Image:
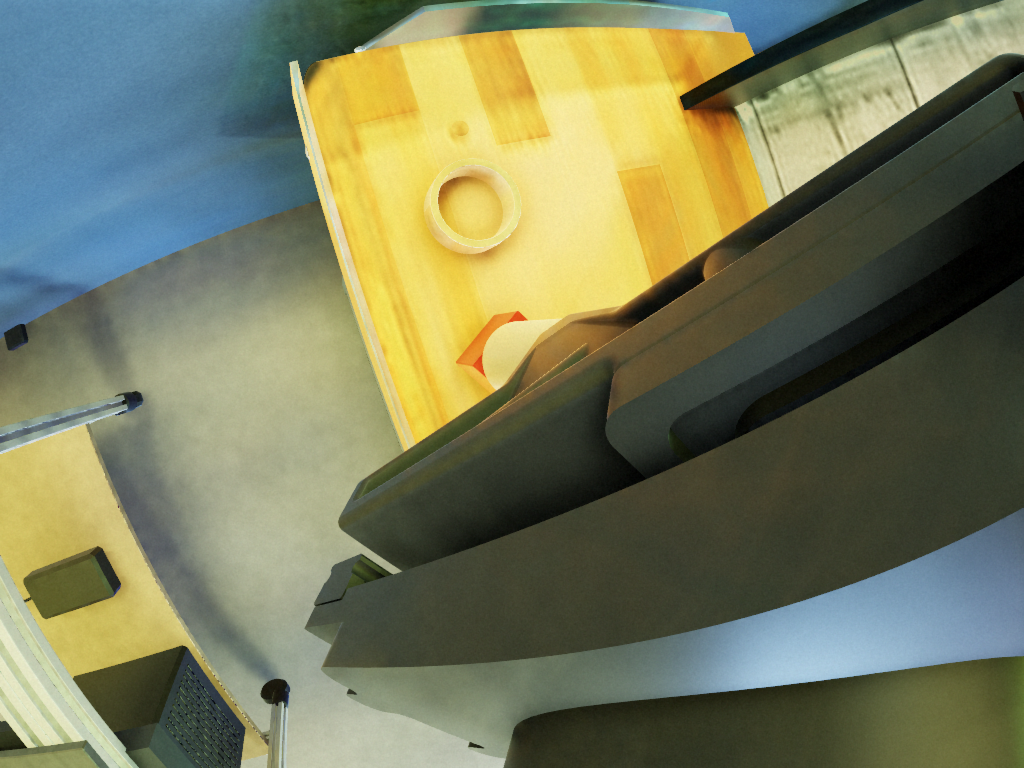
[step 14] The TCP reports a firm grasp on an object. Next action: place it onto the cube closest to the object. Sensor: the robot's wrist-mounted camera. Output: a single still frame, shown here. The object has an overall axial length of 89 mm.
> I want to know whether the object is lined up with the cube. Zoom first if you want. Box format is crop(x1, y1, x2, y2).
crop(400, 240, 610, 450)
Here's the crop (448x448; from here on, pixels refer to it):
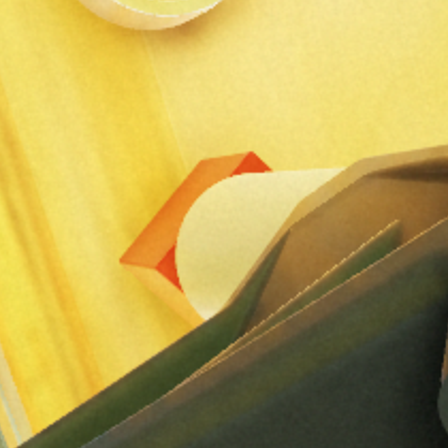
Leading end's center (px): [251, 254]
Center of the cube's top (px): [262, 259]
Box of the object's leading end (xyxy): [174, 173, 325, 335]
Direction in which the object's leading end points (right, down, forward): [-0.34, -0.09, 0.94]
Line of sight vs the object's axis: 21 degrees
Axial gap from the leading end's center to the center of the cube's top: 2.2 mm
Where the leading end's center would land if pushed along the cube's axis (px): [247, 254]
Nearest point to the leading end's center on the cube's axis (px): [266, 260]

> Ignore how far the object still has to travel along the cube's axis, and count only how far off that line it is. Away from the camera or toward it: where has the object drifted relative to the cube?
Toward it

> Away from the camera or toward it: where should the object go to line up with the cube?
Away from it

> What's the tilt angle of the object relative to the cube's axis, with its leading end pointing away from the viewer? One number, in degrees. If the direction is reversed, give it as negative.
0

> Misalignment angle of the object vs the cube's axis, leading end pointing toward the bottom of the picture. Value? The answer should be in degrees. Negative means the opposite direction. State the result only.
-1

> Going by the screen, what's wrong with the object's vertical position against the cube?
It's high

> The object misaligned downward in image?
No
